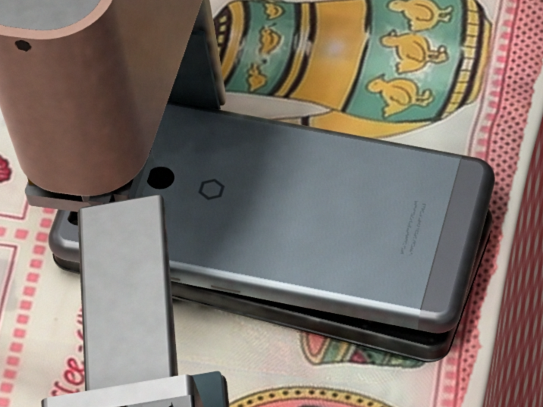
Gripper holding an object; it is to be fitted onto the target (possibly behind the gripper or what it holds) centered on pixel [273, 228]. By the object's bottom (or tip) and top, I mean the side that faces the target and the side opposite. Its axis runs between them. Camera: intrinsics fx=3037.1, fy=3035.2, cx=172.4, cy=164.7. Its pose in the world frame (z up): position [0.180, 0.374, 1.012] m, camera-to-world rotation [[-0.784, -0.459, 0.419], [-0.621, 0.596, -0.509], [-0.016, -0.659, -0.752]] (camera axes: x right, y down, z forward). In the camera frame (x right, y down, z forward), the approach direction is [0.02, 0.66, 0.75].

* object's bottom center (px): (272, 211)
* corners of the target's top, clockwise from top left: (115, 111), (496, 203), (443, 353), (48, 253)
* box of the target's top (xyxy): [48, 111, 496, 353]
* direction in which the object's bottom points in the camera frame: [0.05, 0.60, 0.80]
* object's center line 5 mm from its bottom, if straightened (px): (272, 202)
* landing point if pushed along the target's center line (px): (272, 227)

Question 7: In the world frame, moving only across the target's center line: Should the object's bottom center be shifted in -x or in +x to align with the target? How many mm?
1 mm -x

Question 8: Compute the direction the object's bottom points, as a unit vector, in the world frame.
[0.03, -0.08, -1.00]

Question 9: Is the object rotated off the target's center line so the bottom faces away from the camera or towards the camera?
away

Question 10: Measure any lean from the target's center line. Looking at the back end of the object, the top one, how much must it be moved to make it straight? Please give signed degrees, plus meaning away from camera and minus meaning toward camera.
+5°

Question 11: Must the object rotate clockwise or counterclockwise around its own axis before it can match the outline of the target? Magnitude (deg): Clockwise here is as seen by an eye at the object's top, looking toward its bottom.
3 degrees clockwise

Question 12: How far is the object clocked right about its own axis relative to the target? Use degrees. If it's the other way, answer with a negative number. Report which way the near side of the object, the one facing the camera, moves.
3

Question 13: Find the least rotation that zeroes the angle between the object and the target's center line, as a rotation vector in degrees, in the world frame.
[5, 1, 0]

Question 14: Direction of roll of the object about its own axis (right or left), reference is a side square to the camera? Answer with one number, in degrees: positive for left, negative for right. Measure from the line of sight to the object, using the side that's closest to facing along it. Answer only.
16

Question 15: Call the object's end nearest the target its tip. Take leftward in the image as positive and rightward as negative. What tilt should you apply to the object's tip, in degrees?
2°
